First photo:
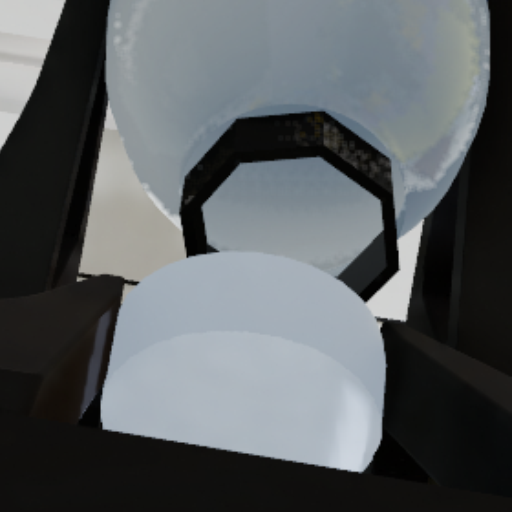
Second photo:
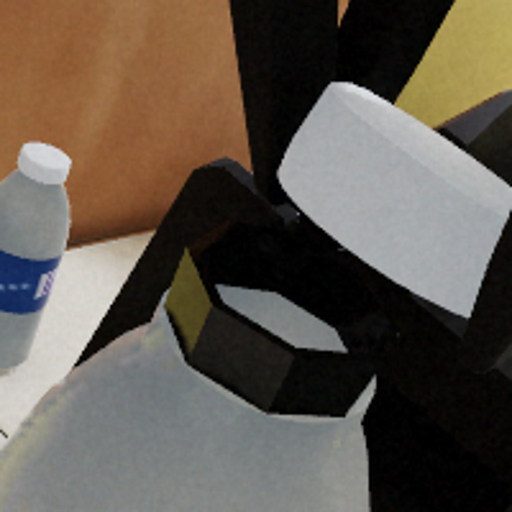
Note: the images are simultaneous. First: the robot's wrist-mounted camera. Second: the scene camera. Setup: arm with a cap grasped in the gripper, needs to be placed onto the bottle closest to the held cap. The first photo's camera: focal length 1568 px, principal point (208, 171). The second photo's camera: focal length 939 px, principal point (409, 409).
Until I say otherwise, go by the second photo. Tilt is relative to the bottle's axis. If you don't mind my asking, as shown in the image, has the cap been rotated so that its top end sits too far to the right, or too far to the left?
Its top end sits 4.7° too far to the right.
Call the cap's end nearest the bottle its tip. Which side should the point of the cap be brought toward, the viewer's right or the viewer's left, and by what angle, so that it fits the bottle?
The viewer's right, 4.7°
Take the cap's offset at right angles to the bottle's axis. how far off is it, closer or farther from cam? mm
farther, 8 mm
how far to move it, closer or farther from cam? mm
closer, 8 mm
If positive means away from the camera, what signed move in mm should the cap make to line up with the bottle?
-8 mm
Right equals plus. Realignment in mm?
-7 mm
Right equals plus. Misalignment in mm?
7 mm
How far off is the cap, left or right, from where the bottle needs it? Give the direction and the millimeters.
7 mm right
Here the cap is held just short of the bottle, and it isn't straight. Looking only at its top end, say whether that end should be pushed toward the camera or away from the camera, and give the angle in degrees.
Toward the camera, 13.0°
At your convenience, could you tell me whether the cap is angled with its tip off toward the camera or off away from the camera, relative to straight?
Toward
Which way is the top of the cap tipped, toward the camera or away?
away
